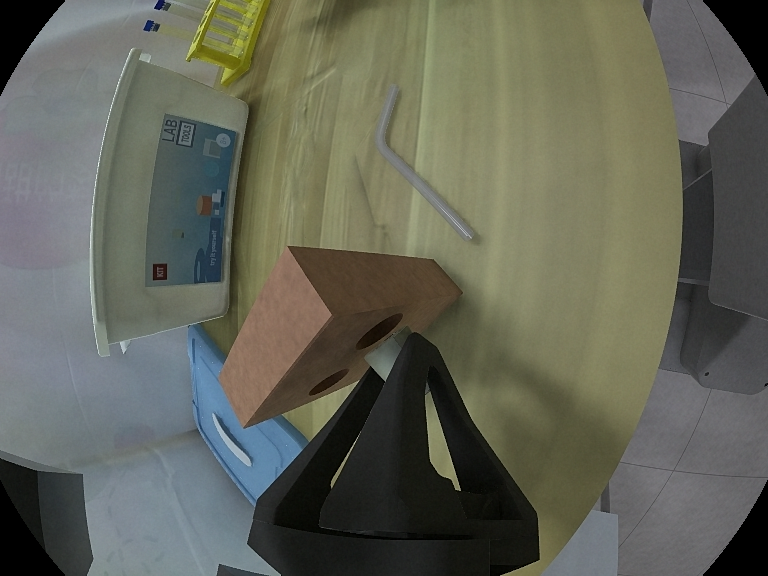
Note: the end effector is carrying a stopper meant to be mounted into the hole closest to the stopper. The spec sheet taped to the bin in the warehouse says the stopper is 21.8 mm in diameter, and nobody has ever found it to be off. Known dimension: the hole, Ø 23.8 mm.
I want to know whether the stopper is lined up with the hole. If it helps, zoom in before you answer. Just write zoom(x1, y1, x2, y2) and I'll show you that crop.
zoom(340, 270, 440, 370)
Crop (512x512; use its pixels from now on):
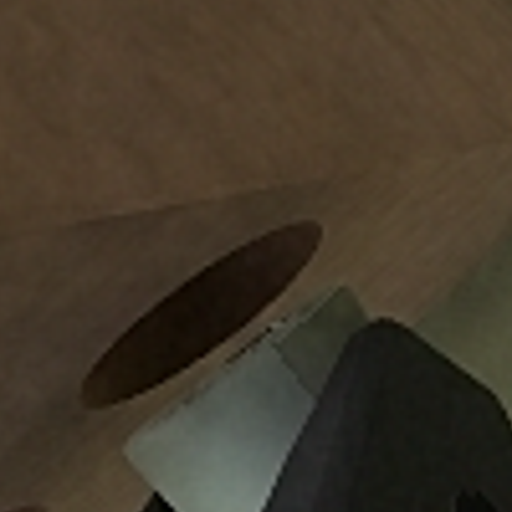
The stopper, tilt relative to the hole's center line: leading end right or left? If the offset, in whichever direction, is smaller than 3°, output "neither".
neither
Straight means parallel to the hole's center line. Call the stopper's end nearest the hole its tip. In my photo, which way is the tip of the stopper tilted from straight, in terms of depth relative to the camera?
Toward the camera
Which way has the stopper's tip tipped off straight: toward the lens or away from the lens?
Toward the lens, by 14°.
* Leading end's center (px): x=229, y=361
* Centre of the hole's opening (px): x=202, y=317
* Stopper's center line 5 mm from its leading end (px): x=269, y=411
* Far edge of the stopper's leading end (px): x=226, y=357
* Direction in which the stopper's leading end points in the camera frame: [-0.61, -0.78, 0.10]
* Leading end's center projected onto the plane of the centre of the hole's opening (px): x=195, y=315
